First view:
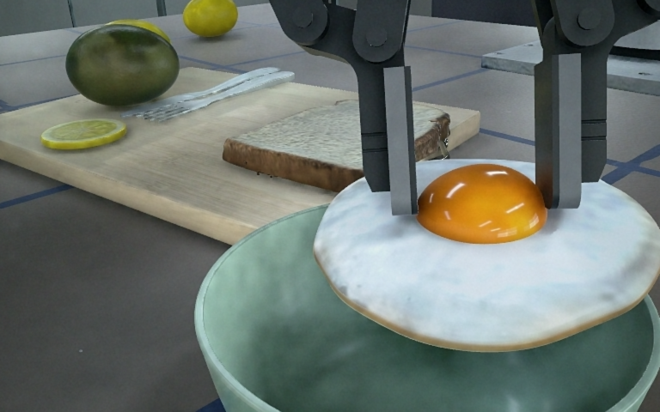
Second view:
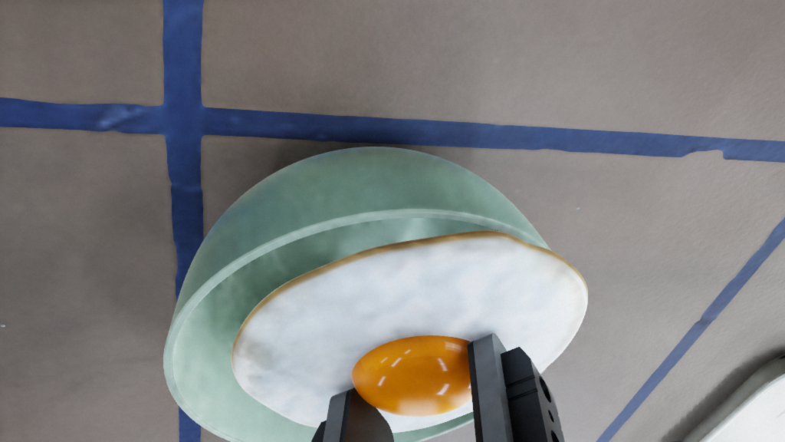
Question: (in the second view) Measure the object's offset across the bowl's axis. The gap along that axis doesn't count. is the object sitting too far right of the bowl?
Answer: yes

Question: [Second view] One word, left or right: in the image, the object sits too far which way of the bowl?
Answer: right

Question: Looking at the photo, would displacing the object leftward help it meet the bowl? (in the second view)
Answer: Yes

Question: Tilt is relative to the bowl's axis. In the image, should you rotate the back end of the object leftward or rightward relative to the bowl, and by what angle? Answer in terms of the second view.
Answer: Rightward, 2°

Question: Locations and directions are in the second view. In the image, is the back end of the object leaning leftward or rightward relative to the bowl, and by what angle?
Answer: Leftward, 2°

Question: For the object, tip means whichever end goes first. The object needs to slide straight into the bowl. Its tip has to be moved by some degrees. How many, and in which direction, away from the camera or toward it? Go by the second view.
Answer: 5 degrees, away from the camera.

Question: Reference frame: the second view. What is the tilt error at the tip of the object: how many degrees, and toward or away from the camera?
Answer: 5° toward the camera

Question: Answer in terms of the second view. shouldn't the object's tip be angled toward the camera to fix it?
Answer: no

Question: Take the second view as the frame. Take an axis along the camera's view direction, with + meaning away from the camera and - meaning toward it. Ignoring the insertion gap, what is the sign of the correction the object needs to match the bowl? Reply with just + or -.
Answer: +

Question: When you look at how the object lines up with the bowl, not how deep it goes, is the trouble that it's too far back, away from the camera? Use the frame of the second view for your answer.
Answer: No
